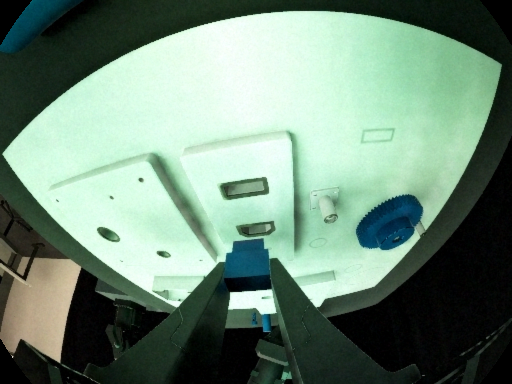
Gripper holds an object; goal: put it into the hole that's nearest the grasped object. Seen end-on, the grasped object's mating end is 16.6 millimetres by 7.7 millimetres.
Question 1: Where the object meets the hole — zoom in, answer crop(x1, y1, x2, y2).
crop(180, 180, 300, 300)
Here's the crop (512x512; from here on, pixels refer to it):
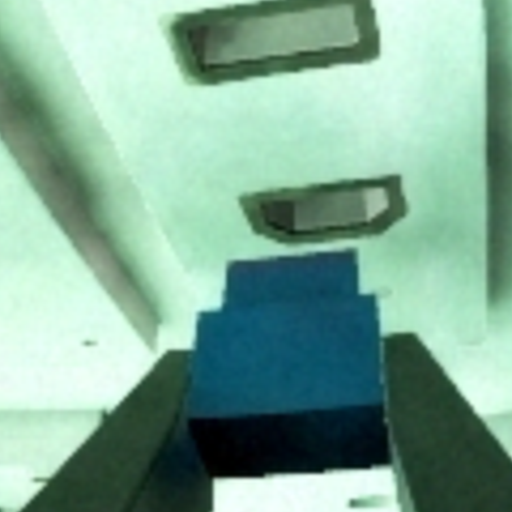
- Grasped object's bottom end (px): (296, 277)
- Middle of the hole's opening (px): (325, 214)
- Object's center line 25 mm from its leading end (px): (292, 432)
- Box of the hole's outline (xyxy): [260, 190, 385, 234]
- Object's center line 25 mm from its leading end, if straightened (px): (302, 462)
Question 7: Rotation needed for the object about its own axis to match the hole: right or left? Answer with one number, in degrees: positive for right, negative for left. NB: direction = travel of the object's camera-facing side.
1
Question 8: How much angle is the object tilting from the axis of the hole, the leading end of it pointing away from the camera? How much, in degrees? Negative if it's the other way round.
17
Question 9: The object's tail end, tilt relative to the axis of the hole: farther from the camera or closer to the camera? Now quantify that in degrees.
Closer, 17°
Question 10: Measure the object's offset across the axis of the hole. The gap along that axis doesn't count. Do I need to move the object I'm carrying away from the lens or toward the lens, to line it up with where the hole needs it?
I need to move it away from the lens.
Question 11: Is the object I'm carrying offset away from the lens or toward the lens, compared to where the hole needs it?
It's offset toward the lens.
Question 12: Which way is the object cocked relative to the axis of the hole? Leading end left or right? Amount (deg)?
Right, 2°
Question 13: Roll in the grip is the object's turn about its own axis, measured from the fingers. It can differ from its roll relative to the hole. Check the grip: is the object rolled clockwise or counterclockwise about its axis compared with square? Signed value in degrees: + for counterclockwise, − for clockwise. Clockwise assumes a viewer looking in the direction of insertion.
2
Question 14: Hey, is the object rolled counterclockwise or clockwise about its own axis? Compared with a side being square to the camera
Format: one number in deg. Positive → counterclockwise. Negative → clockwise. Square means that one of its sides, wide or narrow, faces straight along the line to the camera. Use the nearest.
11
